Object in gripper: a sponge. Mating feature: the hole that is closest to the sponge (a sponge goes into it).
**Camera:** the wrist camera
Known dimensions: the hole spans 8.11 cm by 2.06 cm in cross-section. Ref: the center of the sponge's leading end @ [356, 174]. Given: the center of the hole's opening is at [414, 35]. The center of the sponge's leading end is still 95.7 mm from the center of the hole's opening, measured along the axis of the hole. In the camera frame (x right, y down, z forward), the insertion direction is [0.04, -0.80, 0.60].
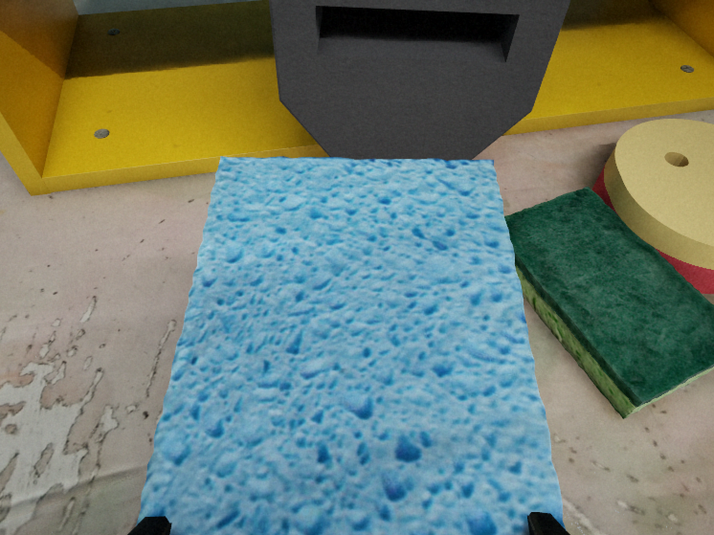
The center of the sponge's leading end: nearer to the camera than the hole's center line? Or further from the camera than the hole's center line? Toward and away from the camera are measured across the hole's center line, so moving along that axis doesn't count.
nearer
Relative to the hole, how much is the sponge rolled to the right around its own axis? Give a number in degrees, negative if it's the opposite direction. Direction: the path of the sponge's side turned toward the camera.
-1.3
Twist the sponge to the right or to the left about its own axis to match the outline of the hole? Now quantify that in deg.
right, 1.3°
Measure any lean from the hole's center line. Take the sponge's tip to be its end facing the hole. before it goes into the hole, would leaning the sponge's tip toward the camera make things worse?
yes
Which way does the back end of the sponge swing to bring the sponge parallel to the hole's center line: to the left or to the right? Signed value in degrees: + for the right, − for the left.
-1.2
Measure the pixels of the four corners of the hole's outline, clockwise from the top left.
[314, 5], [519, 14], [506, 62], [316, 54]
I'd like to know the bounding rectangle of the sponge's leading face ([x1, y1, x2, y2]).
[219, 154, 493, 192]
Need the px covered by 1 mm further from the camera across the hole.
2.4
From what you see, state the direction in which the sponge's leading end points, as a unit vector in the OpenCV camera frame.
[0.01, -0.83, 0.56]
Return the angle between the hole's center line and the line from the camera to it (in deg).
28.1°
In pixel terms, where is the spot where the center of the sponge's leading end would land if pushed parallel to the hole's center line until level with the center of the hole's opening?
[364, 10]
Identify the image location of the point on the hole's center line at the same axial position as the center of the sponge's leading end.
[425, 201]
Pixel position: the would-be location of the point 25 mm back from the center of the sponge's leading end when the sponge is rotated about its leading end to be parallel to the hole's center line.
[352, 241]
